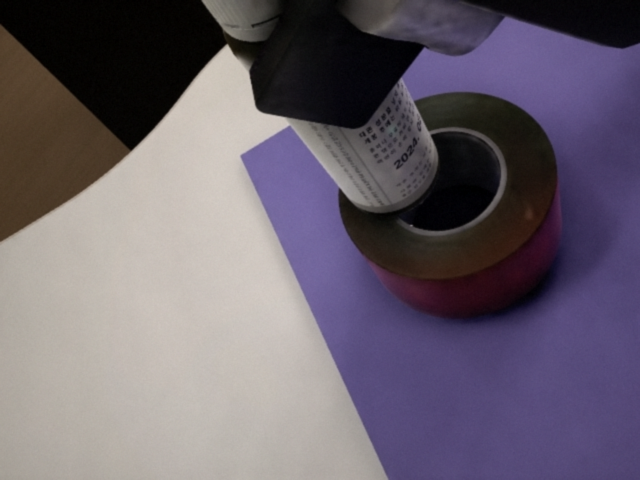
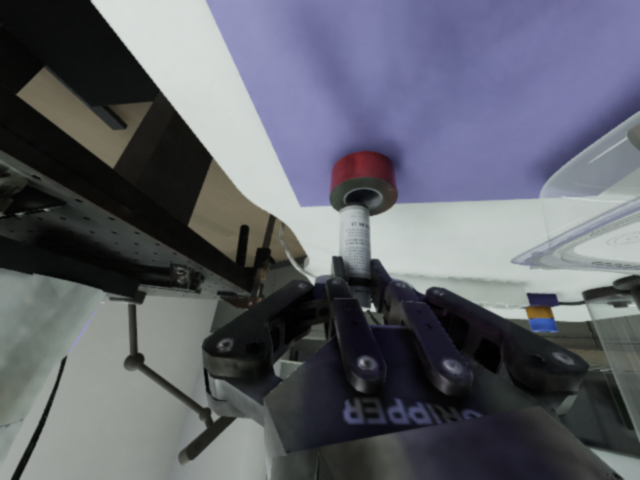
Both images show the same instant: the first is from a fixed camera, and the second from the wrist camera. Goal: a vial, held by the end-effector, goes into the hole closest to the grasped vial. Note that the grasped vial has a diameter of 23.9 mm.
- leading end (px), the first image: [393, 174]
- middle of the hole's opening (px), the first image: [441, 179]
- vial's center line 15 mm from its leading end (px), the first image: [372, 142]
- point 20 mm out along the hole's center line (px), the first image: [422, 131]
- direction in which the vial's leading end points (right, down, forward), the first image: [0.39, 0.40, 0.83]
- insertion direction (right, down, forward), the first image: [0.35, 0.44, 0.83]
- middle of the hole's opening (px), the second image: [362, 200]
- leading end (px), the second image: [354, 208]
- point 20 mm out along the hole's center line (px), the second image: [363, 222]
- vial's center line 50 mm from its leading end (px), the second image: [354, 268]
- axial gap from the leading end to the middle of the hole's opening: 1.8 mm
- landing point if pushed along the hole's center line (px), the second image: [354, 206]
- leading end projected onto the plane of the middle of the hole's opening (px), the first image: [395, 178]
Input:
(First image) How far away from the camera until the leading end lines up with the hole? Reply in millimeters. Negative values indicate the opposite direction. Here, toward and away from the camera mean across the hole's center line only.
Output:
-5.9
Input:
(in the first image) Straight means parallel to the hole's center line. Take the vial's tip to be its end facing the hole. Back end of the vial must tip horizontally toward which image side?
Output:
Right
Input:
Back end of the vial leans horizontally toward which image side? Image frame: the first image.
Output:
Left
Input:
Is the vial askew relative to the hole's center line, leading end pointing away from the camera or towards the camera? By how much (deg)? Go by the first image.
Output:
away, 1.5°
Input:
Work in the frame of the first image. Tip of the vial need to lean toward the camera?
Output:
Yes
